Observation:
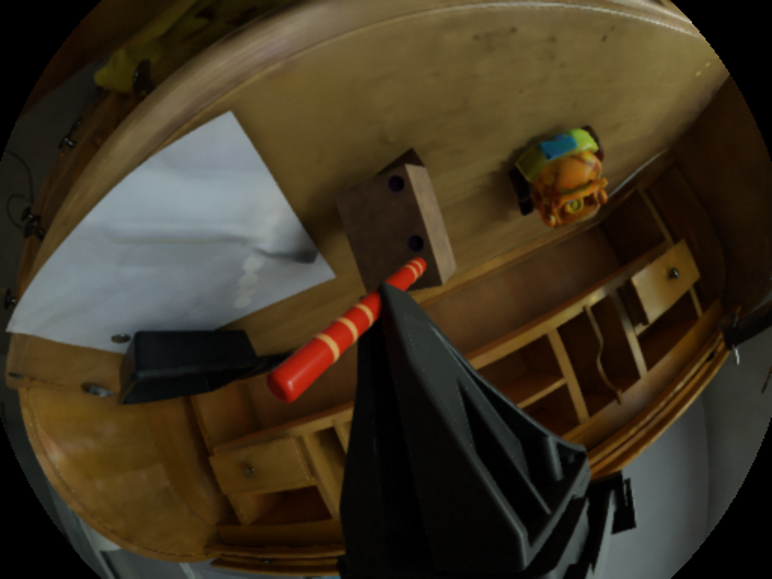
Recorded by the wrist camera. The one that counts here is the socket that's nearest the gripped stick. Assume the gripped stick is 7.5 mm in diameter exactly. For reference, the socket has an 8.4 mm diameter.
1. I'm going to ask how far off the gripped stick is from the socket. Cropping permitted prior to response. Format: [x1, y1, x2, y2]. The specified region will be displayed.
[340, 180, 500, 340]
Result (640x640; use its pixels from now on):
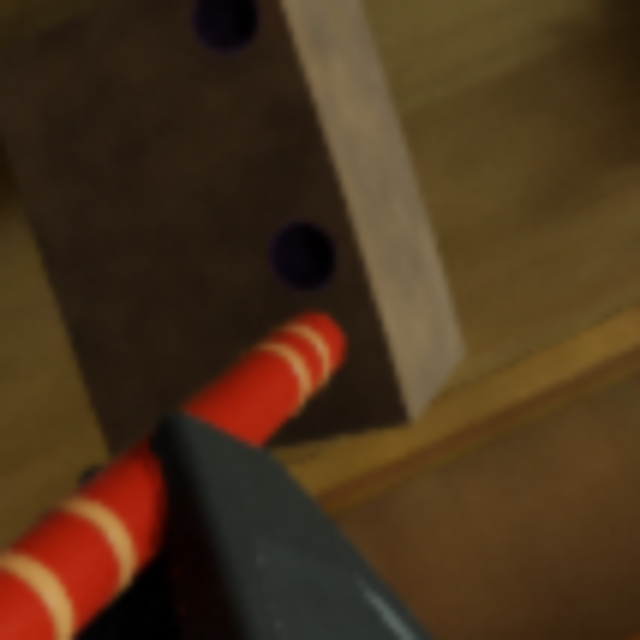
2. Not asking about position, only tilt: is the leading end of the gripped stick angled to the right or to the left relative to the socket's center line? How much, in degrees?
1 deg left
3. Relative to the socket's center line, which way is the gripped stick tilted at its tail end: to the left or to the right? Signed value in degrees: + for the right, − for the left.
1
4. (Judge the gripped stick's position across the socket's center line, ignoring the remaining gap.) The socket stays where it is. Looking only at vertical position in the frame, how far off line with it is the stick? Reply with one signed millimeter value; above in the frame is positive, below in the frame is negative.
-4.2 mm
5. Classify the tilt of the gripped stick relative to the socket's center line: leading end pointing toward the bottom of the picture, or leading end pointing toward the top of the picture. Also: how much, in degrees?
0 deg
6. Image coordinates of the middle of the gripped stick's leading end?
(315, 341)
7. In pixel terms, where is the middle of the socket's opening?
(302, 256)
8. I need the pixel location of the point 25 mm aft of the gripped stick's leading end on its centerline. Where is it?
(228, 419)
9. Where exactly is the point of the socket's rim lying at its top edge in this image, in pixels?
(303, 223)
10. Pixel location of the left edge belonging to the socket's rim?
(271, 253)
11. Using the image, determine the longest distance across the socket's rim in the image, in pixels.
68
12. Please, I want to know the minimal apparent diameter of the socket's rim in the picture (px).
62
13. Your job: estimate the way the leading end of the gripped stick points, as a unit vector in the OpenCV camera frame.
[0.41, -0.35, 0.84]
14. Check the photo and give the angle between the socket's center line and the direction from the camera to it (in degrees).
23
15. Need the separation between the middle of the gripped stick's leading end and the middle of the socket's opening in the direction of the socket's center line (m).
0.0199
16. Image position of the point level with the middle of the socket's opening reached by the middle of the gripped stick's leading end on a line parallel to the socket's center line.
(367, 298)
